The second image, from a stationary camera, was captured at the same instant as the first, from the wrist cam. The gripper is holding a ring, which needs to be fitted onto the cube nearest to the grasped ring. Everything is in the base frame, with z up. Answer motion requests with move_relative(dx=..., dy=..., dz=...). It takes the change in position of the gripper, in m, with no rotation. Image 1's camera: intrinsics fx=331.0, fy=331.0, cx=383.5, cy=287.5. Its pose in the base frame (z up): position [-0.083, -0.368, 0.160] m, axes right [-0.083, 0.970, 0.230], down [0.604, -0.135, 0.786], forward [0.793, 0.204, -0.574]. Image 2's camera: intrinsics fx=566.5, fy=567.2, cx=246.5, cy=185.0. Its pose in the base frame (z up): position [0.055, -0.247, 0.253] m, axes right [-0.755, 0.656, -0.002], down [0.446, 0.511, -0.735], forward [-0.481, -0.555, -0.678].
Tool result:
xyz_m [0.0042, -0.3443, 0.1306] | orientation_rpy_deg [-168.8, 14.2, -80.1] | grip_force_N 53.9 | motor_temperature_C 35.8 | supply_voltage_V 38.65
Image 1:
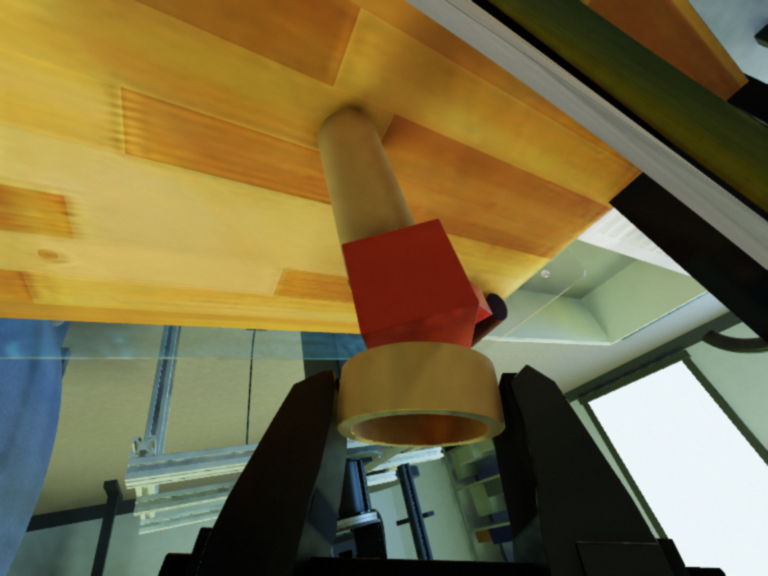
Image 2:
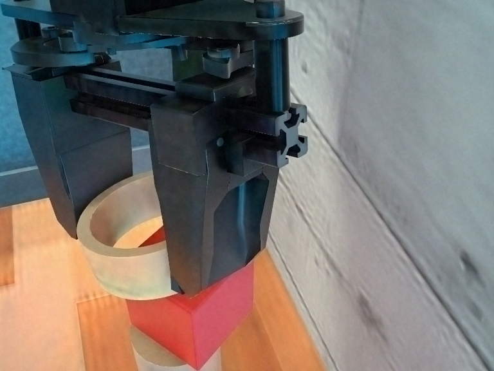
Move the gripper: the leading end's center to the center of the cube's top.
move_relative(dx=-0.0058, dy=0.0026, dz=-0.0055)
